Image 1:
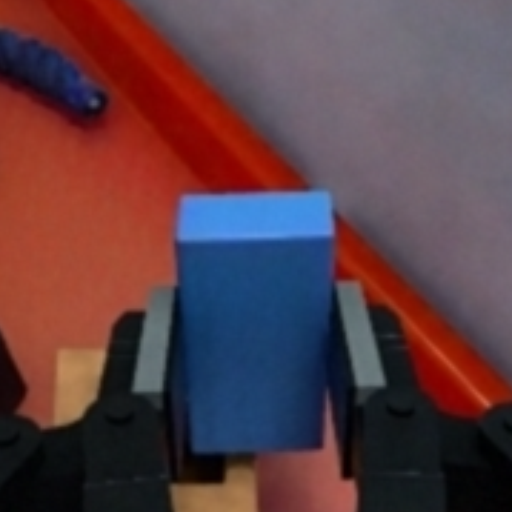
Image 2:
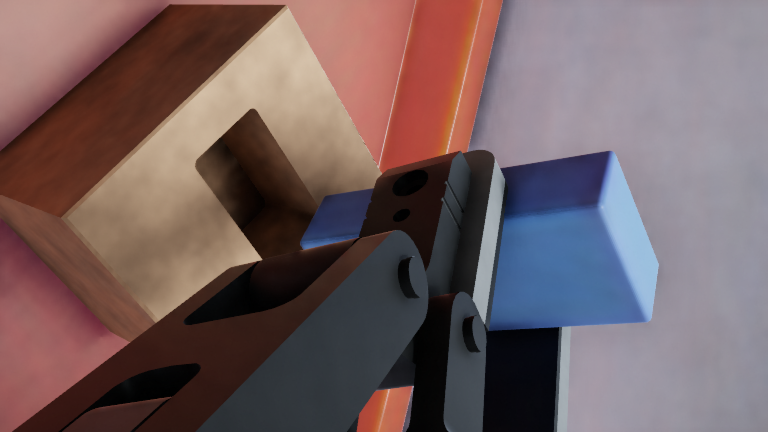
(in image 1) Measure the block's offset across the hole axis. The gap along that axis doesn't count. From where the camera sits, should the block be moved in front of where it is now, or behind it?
in front

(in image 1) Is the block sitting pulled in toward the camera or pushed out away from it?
Pushed out away from the camera, 2.6 mm.

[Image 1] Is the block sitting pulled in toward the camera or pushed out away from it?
Pushed out away from the camera, 2.6 mm.

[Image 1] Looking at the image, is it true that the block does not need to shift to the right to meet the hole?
Yes

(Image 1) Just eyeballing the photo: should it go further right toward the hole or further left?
It should go further left.

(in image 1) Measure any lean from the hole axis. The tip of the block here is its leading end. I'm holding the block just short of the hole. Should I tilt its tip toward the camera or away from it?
Away from the camera.

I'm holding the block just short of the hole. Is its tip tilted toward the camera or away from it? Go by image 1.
Toward the camera.

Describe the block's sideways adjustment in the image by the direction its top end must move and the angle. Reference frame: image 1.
Right, 2.6°

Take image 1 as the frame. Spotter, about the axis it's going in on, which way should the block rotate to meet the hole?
Counterclockwise

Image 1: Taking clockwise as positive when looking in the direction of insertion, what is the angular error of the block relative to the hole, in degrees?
1.5°
